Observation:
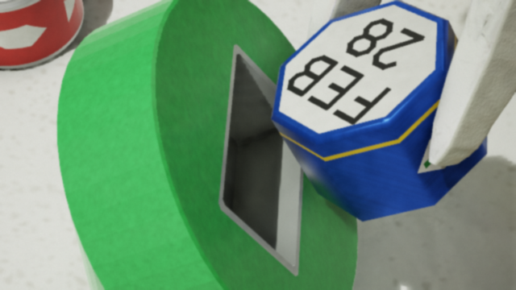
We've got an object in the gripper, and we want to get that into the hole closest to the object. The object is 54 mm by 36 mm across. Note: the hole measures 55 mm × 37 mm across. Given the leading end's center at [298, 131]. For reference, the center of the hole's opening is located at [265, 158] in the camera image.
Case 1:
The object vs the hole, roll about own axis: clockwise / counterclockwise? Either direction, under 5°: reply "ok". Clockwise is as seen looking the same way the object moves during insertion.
Clockwise
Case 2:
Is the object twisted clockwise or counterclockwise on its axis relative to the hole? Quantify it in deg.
Clockwise, 7°
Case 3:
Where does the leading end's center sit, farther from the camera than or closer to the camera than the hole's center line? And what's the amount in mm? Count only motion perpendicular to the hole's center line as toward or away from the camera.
Farther, 19.3 mm
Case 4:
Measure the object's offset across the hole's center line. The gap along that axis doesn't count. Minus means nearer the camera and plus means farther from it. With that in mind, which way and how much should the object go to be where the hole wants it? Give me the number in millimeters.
-19.3 mm
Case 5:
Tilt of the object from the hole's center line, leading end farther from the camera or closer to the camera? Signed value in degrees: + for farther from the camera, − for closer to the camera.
-5
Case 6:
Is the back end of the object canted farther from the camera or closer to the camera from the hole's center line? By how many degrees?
Farther, 5°
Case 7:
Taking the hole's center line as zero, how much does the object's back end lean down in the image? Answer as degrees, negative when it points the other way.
5
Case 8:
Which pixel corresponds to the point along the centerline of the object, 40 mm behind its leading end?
[422, 99]
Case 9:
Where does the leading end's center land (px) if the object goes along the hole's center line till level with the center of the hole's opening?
[288, 134]
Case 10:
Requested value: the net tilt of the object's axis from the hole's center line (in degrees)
7°
